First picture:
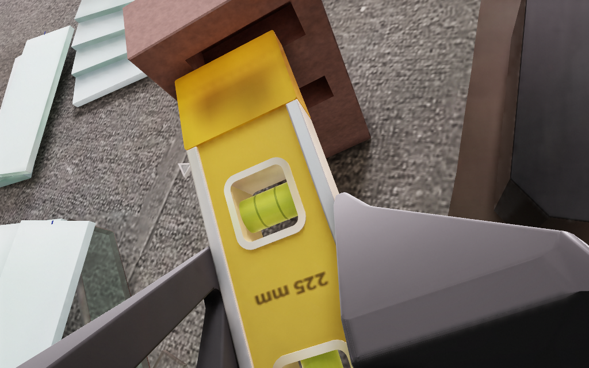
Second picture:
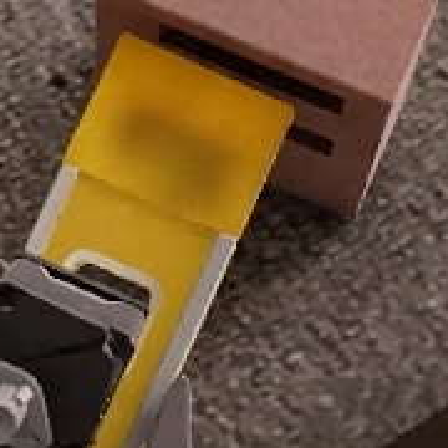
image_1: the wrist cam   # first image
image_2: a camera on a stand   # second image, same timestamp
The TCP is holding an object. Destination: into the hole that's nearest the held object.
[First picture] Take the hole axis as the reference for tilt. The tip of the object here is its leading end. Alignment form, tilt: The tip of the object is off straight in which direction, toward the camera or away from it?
The tip is off straight by 8.6° toward the camera.
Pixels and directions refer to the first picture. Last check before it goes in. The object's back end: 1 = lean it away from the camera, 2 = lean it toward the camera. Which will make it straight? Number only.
2
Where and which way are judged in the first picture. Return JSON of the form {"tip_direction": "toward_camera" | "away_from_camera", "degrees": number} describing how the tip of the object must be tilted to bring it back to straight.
{"tip_direction": "away_from_camera", "degrees": 8.6}
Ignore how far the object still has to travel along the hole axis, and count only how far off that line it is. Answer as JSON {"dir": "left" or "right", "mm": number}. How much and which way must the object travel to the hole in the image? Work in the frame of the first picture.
{"dir": "right", "mm": 8}
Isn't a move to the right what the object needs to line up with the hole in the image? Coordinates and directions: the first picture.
Yes
